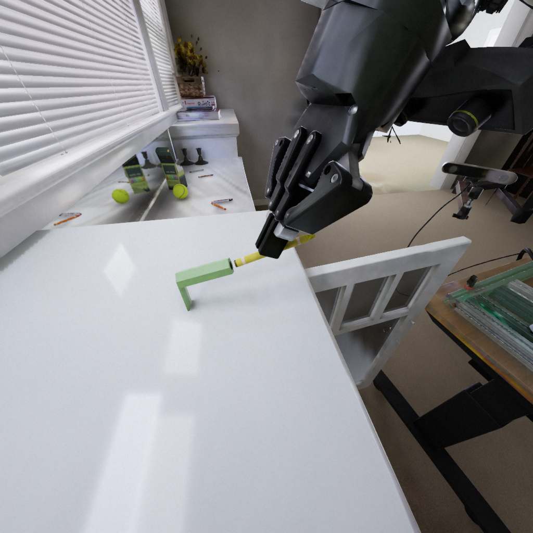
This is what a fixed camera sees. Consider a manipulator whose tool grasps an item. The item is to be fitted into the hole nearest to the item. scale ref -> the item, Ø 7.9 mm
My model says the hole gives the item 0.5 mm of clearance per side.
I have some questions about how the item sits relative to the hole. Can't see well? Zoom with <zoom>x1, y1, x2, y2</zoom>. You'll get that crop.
<zoom>210, 210, 310, 310</zoom>
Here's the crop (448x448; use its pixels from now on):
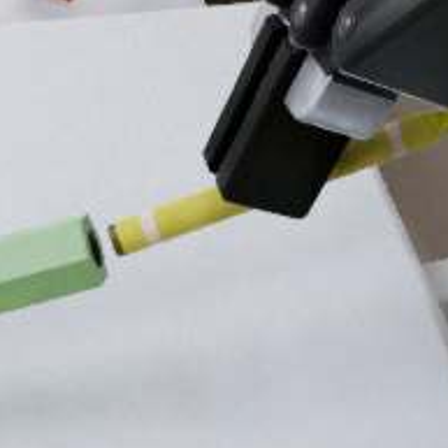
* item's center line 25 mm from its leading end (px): (217, 204)
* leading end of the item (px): (112, 242)
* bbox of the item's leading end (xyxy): [106, 226, 118, 257]
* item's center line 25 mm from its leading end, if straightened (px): (219, 212)
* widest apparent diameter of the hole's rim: 40 px
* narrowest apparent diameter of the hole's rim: 8 px
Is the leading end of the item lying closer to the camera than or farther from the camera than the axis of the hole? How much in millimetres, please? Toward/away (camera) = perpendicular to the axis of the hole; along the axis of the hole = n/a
Can't tell exactly from this view: somewhere between 7 mm closer and 3 mm farther. A closer look or another angle would help.
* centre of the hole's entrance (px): (95, 248)
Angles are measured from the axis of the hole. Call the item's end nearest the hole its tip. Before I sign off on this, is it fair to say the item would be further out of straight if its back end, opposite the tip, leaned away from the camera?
Yes
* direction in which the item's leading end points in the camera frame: [-0.94, 0.34, -0.04]
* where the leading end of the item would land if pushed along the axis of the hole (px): (94, 247)
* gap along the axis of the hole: 4 mm
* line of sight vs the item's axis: 84.9°
